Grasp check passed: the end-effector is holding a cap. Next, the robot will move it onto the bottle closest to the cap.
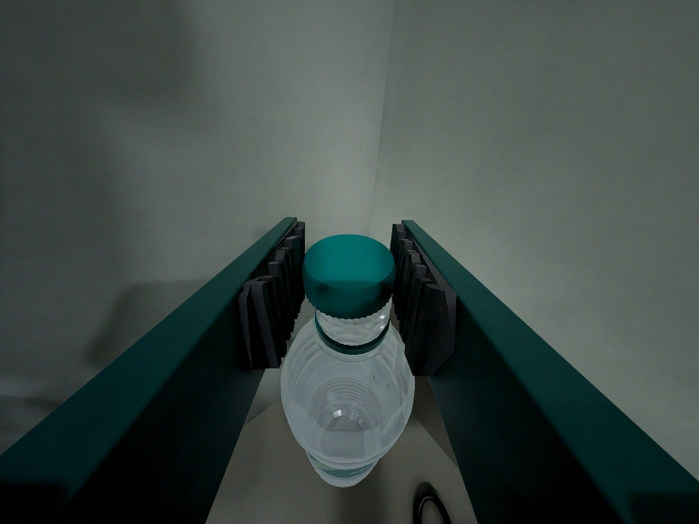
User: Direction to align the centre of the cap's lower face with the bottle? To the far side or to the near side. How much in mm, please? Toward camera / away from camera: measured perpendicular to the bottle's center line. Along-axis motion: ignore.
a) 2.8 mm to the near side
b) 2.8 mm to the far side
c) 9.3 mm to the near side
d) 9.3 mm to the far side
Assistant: a
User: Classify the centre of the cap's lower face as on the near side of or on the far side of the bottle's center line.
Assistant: far side
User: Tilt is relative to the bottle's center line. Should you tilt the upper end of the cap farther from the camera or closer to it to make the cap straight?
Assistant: closer
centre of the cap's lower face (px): (348, 283)
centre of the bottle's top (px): (353, 294)
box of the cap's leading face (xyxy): [304, 256, 392, 319]
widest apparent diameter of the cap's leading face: 88 px
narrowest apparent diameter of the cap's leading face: 63 px
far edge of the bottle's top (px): (354, 268)
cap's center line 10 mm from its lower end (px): (349, 261)
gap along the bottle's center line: 2.9 mm
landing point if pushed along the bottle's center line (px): (348, 288)
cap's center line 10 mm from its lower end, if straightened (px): (349, 262)
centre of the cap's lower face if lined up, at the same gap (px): (354, 289)
